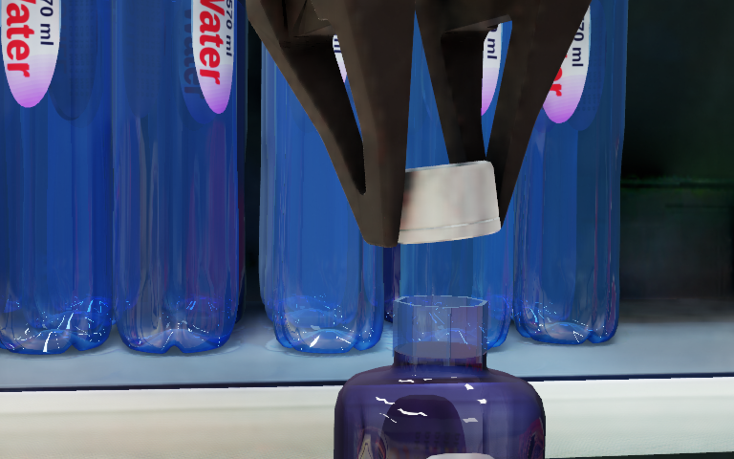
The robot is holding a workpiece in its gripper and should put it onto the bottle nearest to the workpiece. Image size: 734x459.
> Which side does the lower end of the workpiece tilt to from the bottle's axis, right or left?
Right
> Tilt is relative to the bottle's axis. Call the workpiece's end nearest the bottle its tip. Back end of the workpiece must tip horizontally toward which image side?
Right
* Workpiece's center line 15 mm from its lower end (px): (437, 182)
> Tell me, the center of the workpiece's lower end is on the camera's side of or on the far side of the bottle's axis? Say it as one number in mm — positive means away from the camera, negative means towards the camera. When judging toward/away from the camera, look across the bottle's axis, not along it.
0
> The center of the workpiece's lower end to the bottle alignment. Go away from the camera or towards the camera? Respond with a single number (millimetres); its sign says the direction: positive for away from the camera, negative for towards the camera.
0
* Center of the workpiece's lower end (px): (442, 236)
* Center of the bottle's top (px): (440, 300)
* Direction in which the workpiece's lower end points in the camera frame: [0.11, 0.99, 0.07]
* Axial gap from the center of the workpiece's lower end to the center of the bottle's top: 18 mm
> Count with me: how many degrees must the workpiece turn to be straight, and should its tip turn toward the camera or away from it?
2 degrees, toward the camera.
